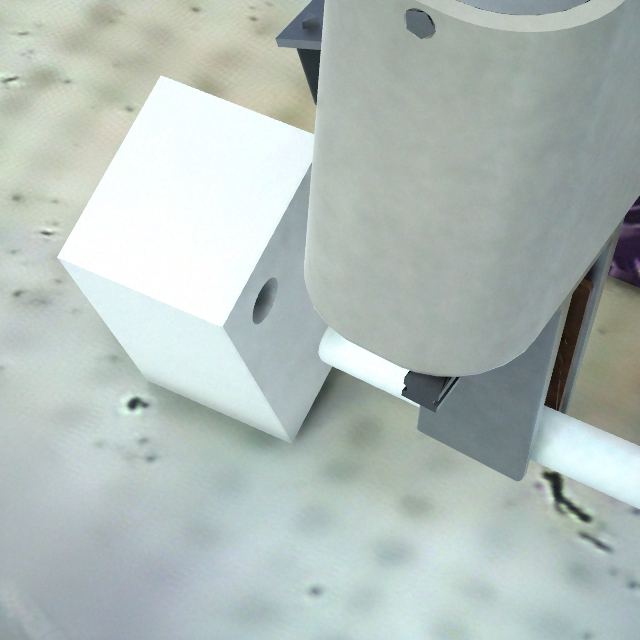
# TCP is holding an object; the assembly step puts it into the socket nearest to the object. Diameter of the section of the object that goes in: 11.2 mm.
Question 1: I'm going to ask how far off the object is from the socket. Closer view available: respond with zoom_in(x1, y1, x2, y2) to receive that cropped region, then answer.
zoom_in(220, 160, 490, 430)
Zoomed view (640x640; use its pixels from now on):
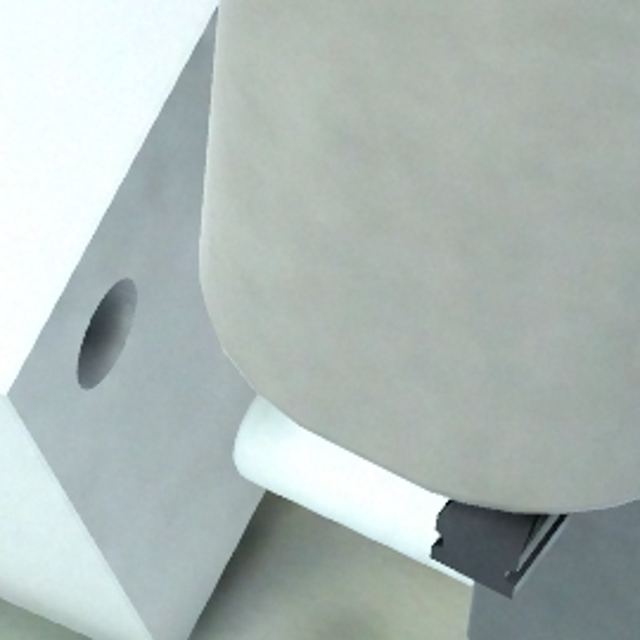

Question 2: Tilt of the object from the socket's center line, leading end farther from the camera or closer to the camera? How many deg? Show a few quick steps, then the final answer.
If it were straight, the object would be seen about 72° from end-on
It's seen about 71° from end-on
Its back end leans 72 - 71 = 1° closer to the camera, so its leading end points farther from the camera
Answer: 1° farther

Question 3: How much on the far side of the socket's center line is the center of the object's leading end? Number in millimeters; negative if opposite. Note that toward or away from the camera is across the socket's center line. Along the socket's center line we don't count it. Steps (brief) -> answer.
Leading end at (252, 425), socket at (107, 334)
Gap along the axis ≈ 16.4 mm
Pushed straight in, it lands at (108, 365)
Its miss has a component of 13.9 px farther from the camera
Scale that way ≈ 3.47 px/mm
Offset = 13.9 / 3.47 = 4.0 mm
Answer: 4.0
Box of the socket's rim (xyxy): [76, 277, 137, 390]
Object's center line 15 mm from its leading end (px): (385, 483)
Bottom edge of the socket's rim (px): (83, 389)
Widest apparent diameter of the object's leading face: 100 px
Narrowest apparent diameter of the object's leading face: 32 px
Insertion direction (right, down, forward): [-0.87, -0.36, 0.32]
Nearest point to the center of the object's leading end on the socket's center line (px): (251, 394)
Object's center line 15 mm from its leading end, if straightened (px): (386, 482)
